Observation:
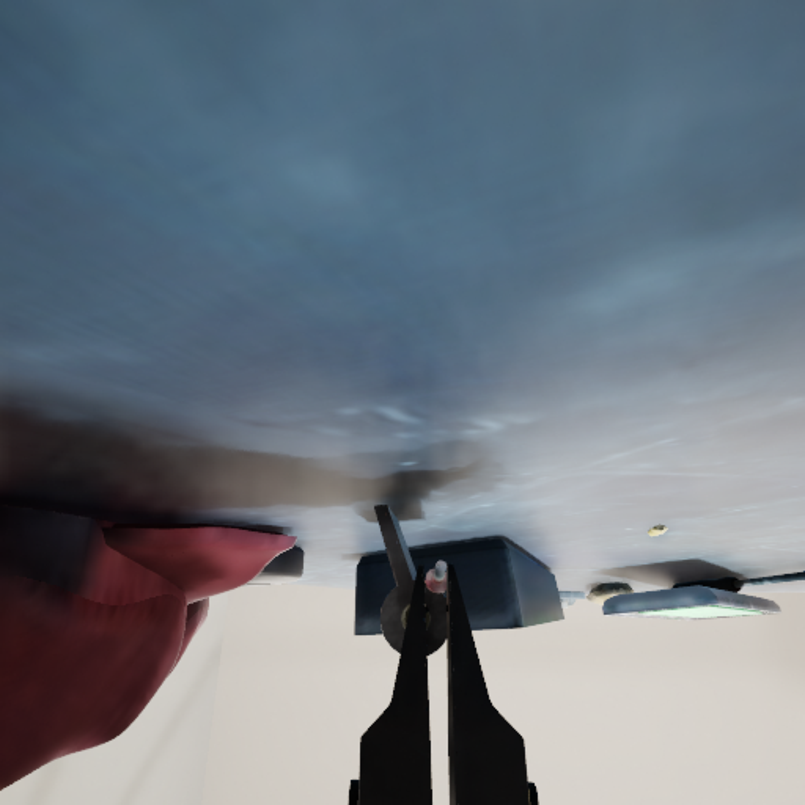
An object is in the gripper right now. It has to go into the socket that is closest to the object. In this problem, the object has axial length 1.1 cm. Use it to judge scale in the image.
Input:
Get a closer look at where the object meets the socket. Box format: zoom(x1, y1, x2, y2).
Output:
zoom(380, 480, 560, 660)
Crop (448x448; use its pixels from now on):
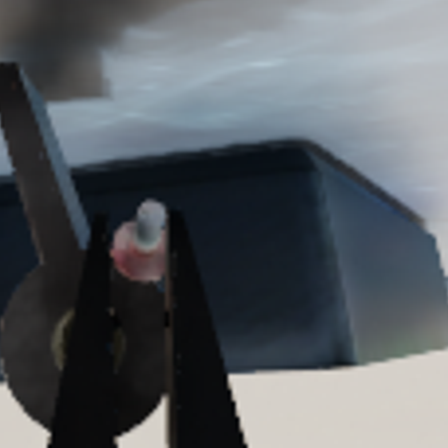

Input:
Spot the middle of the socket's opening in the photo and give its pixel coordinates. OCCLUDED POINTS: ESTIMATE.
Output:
(88, 343)

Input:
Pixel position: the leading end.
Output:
(140, 256)

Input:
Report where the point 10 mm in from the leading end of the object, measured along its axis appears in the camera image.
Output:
(151, 216)

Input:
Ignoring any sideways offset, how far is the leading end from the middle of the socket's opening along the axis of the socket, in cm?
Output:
Unclear when looking along the axis: about 0.00 to 1.40 cm. A side view would help.

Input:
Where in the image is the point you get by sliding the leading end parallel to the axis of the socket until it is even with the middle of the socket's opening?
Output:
(142, 258)

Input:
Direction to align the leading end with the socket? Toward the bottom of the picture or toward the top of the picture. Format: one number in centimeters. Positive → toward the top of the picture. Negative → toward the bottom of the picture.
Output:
-0.78

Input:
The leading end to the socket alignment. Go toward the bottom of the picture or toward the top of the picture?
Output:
down

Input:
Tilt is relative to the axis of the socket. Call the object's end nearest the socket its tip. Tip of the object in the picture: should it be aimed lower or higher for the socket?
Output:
higher

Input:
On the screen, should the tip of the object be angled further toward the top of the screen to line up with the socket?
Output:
Yes

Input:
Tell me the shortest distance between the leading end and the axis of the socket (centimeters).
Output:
0.95
